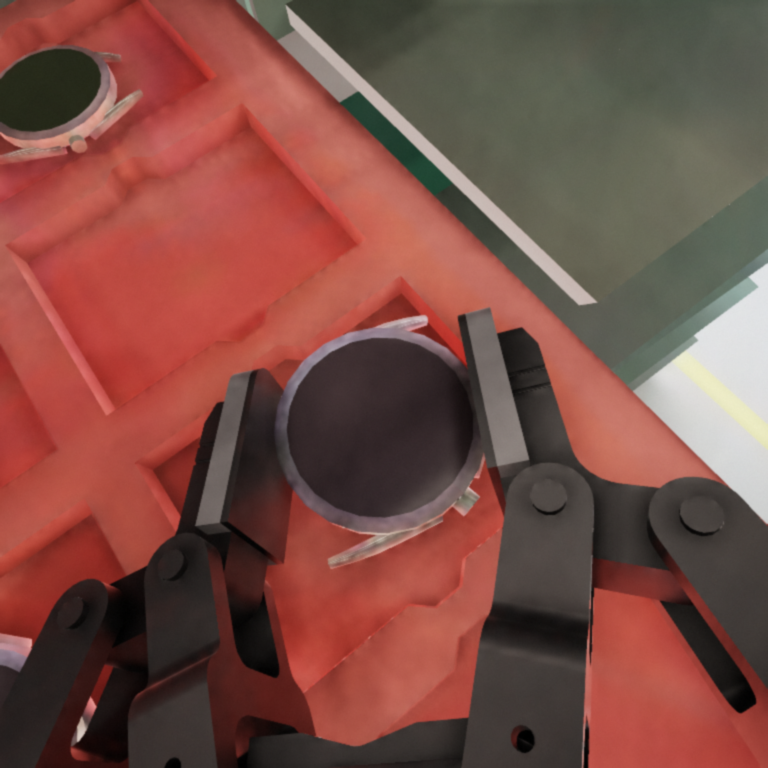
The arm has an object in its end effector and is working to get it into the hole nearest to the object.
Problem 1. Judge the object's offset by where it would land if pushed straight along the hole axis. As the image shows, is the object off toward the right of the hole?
Yes
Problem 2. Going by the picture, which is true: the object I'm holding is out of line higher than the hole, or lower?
higher
